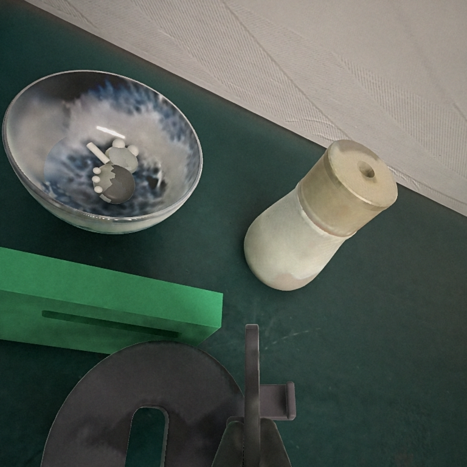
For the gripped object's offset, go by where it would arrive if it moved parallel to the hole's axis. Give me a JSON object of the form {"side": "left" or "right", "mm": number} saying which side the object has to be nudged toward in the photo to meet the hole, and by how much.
{"side": "left", "mm": 27.6}

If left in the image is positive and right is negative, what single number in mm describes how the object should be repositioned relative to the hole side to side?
+27.6 mm

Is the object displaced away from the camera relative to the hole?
Yes

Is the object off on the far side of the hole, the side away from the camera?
Yes
